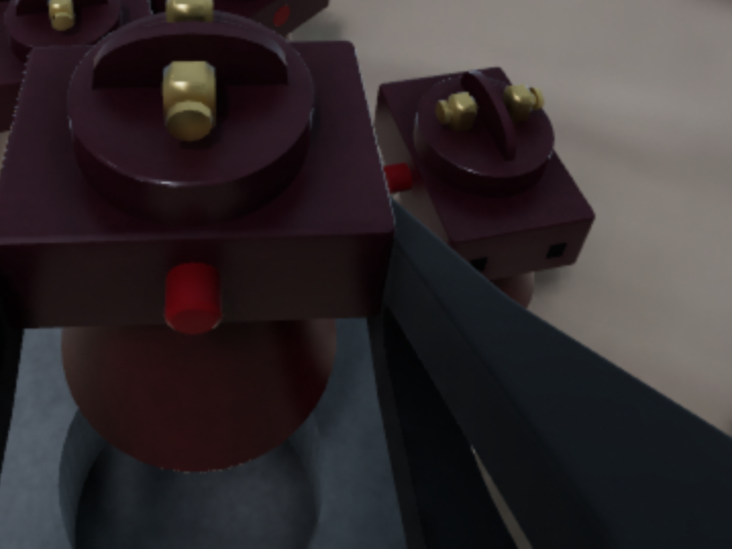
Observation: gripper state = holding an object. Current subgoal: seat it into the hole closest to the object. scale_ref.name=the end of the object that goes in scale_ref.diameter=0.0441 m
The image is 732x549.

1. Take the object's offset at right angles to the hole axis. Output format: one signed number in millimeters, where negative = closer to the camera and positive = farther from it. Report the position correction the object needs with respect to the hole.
-9.6
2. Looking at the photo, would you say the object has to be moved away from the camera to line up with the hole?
No
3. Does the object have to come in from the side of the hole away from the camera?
Yes
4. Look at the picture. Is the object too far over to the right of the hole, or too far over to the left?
right
